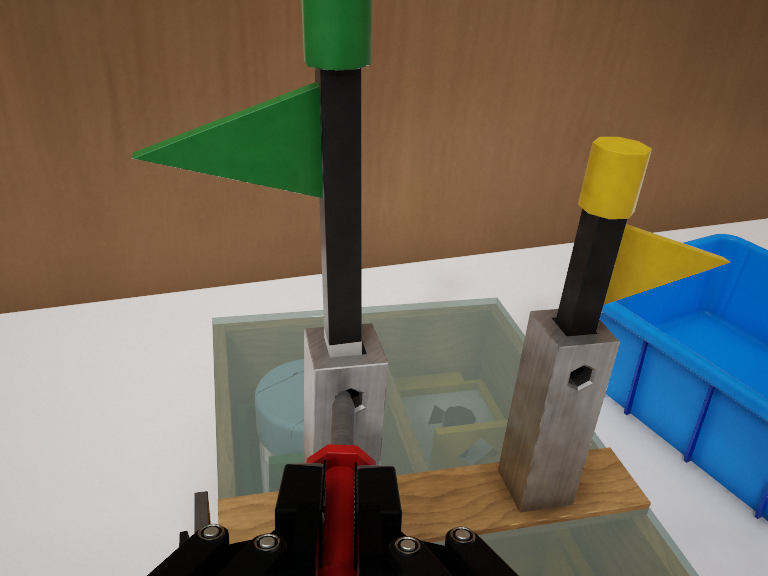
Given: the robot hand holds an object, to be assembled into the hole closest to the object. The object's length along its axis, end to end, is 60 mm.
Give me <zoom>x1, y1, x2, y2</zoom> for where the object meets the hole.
<zoom>290, 370, 430, 510</zoom>
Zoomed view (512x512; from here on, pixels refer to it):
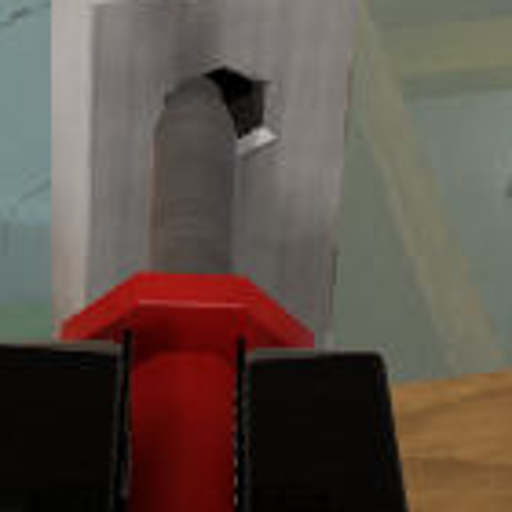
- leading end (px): (196, 91)
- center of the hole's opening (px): (220, 116)
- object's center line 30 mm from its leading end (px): (184, 398)
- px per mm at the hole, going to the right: 13.5
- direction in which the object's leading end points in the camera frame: [-0.03, -0.51, 0.86]
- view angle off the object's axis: 40°
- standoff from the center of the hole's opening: 0.9 mm
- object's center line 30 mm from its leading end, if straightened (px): (282, 392)
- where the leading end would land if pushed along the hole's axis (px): (194, 84)
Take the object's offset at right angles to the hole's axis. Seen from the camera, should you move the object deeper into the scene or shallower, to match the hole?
Deeper
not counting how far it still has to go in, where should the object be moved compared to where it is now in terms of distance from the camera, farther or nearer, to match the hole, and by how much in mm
farther, 3.7 mm
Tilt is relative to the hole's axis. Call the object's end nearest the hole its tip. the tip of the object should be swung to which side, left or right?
left
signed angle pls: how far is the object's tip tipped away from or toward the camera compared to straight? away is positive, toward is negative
+3°
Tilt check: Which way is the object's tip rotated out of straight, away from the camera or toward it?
The tip is rotated 3° away from the camera.
